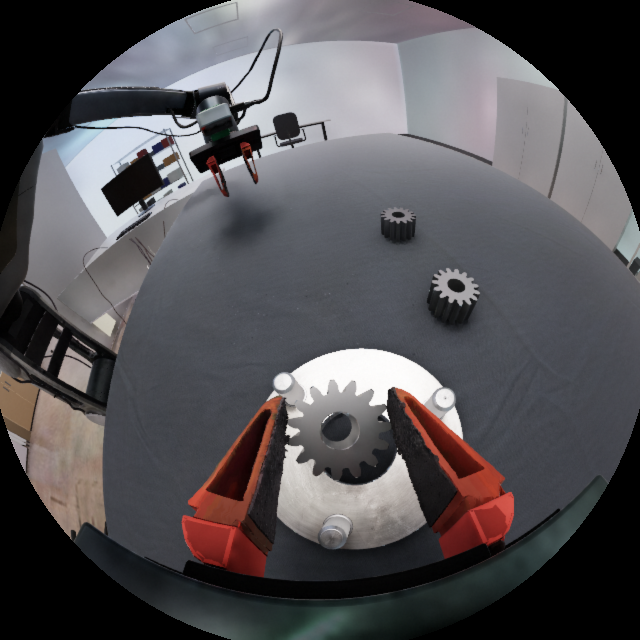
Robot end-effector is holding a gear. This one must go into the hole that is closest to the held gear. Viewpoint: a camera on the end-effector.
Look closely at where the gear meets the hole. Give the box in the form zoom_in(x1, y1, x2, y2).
zoom_in(210, 310, 420, 520)
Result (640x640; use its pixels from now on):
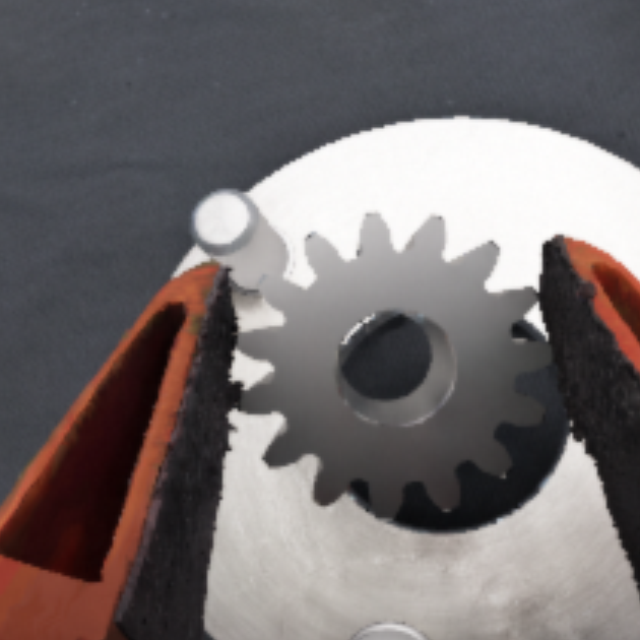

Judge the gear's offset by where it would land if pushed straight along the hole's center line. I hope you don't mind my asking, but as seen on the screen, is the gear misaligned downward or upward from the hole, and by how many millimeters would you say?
Upward, 7.1 mm

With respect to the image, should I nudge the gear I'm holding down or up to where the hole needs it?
down

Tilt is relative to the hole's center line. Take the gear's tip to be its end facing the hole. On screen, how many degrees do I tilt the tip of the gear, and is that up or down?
14°, down

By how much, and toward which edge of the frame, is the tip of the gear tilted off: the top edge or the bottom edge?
14° toward the top edge
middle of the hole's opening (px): (444, 412)
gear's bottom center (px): (385, 356)
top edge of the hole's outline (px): (438, 294)
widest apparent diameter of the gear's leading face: 256 px
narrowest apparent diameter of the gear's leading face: 245 px
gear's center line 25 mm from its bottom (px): (395, 368)
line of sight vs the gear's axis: 5 degrees
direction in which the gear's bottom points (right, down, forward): [0.02, 0.39, 0.92]
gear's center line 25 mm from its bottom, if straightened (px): (362, 323)
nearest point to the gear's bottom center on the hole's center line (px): (436, 395)
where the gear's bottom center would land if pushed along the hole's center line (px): (403, 381)
